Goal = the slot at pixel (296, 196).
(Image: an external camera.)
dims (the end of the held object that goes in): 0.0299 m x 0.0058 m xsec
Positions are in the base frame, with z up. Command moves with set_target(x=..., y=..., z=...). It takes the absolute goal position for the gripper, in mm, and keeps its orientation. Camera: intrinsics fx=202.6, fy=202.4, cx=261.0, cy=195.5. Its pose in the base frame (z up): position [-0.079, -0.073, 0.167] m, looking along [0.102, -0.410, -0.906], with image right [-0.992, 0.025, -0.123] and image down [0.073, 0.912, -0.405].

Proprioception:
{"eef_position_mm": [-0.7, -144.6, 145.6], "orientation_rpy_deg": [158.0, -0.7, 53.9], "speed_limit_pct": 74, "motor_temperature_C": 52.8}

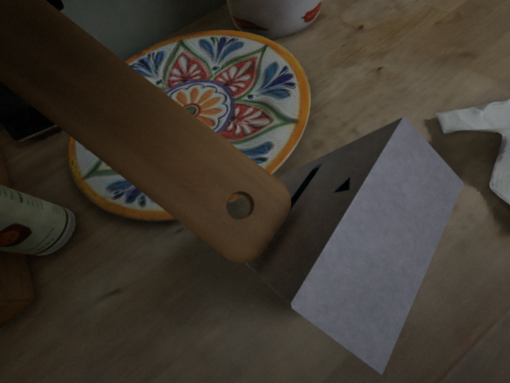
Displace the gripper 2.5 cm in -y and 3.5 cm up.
set_target(x=-0.7, y=-169.6, z=180.6)
